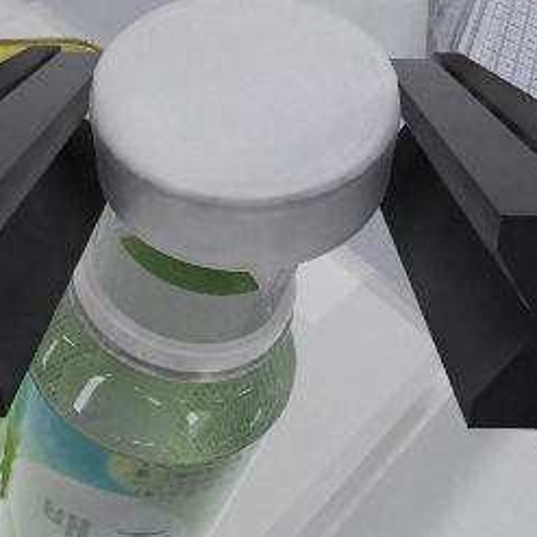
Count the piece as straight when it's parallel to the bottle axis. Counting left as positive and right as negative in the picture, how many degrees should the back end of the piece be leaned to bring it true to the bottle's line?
-13°
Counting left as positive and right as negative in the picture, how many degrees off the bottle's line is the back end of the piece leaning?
13°
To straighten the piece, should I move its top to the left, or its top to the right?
Top to the right
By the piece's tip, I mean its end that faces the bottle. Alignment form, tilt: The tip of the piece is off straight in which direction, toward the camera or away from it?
The tip is off straight by 9° away from the camera.
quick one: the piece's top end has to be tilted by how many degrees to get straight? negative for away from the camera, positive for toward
-9°
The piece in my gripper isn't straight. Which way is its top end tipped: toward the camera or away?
Toward the camera.
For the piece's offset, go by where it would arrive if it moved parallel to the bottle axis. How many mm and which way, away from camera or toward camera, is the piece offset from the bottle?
8 mm toward the camera.
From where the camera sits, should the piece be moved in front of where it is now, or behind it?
behind
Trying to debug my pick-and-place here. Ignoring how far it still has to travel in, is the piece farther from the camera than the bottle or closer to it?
Closer
